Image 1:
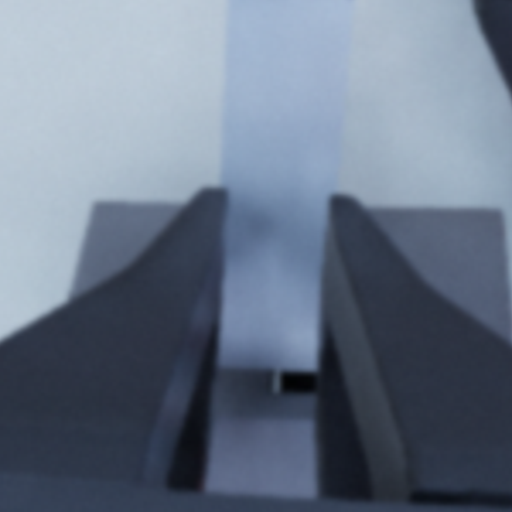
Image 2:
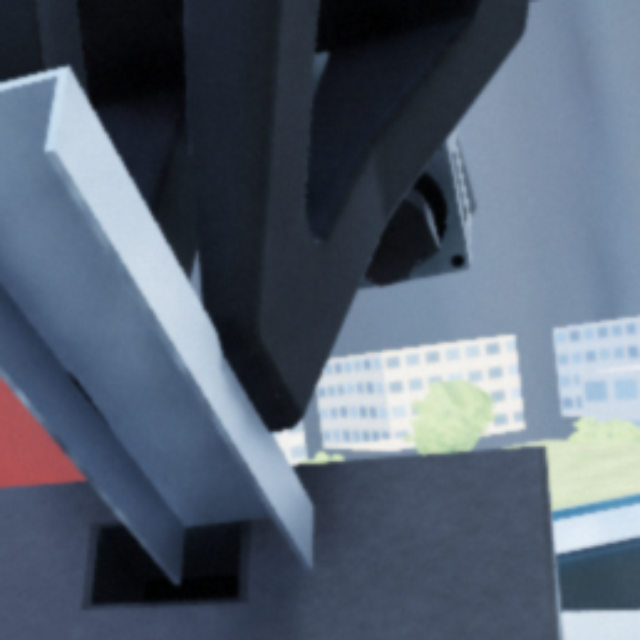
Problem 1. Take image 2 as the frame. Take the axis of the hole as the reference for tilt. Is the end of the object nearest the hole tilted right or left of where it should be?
right
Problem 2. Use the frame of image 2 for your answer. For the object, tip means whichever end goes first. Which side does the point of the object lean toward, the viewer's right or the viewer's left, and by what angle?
The viewer's right, 3.4°
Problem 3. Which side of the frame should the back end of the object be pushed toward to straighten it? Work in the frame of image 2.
Right
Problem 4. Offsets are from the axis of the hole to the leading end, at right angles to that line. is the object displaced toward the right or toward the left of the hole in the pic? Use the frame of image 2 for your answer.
toward the right
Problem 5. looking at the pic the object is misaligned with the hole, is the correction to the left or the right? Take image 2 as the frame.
to the left
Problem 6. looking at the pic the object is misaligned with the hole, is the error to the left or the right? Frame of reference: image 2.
to the right
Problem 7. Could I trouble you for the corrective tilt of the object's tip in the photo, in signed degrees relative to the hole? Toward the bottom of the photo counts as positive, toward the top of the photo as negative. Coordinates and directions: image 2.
-4.8°
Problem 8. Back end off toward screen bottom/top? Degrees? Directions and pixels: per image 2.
Toward screen top, 4.8°
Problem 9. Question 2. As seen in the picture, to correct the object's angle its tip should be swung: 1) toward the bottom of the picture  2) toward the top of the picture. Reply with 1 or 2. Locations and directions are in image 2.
2
